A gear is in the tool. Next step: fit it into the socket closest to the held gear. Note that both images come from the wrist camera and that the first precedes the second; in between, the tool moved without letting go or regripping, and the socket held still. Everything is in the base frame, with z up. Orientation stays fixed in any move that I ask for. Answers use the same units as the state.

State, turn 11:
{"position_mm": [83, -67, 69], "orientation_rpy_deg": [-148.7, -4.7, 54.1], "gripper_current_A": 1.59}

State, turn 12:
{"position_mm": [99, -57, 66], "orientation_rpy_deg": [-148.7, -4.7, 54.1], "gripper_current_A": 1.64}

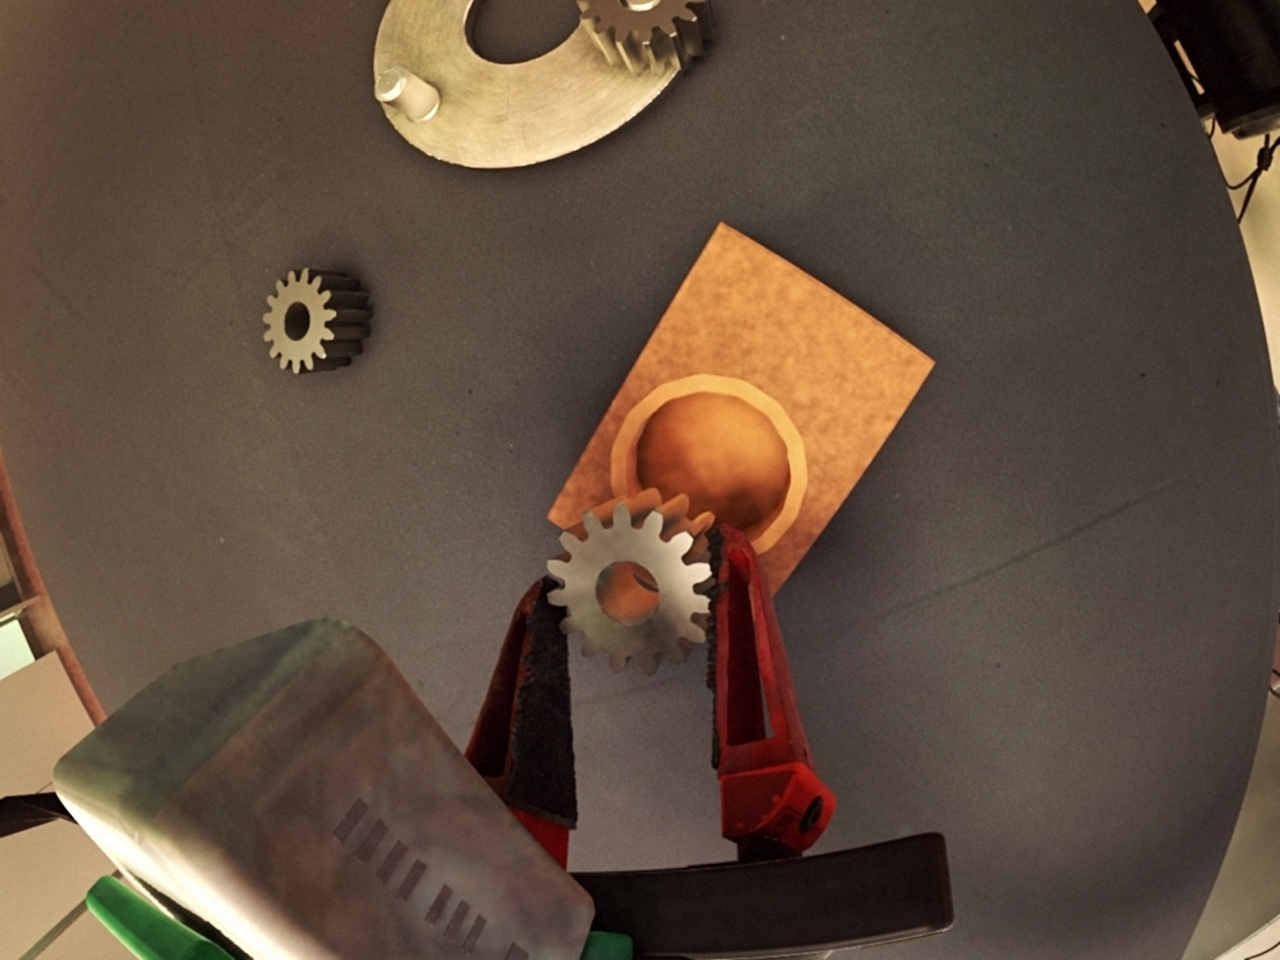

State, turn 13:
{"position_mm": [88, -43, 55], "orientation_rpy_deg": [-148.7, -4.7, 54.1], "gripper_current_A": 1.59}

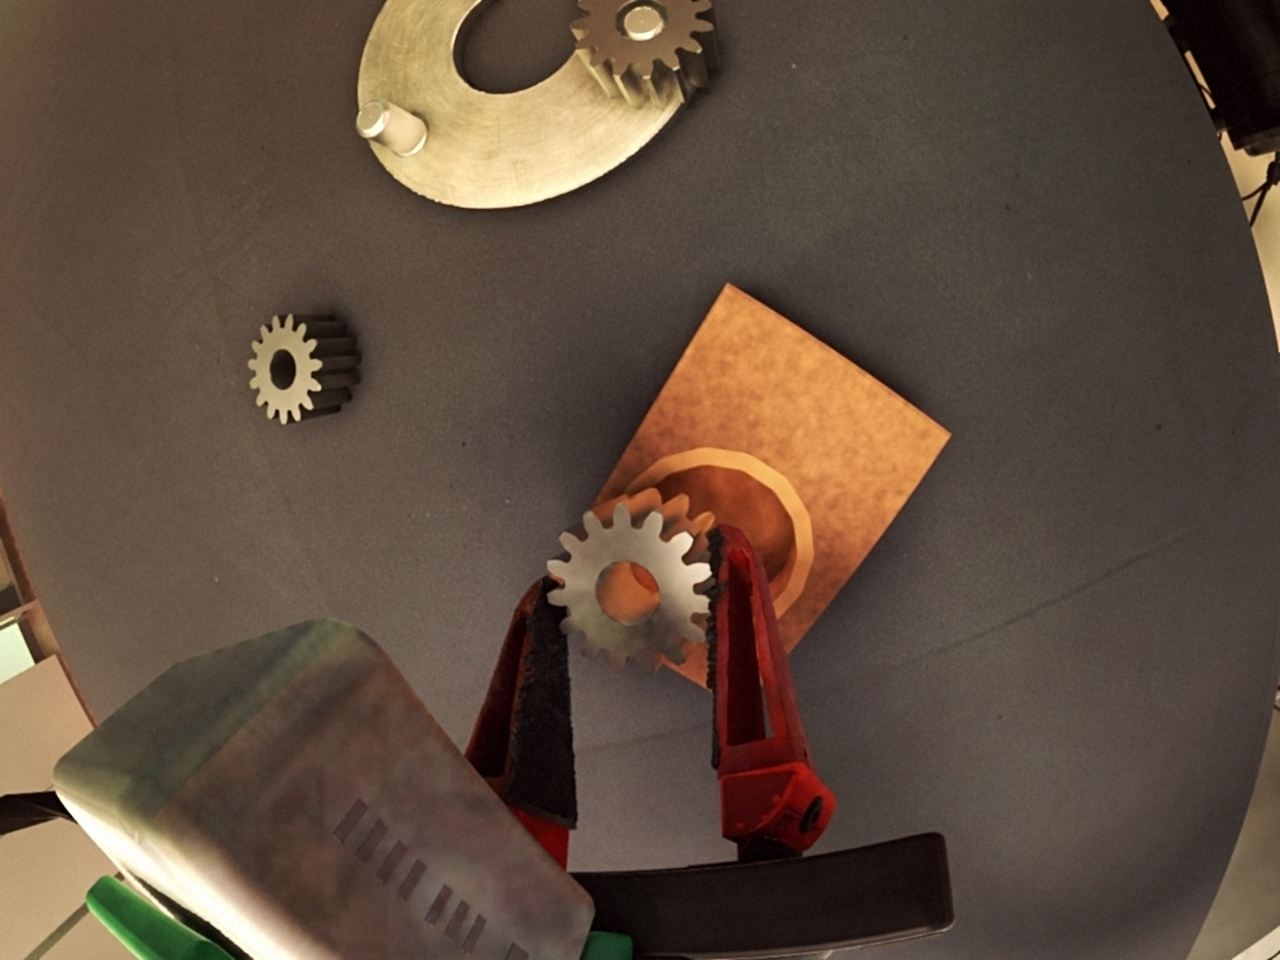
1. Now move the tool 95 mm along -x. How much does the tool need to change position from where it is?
[-95, 0, 0]
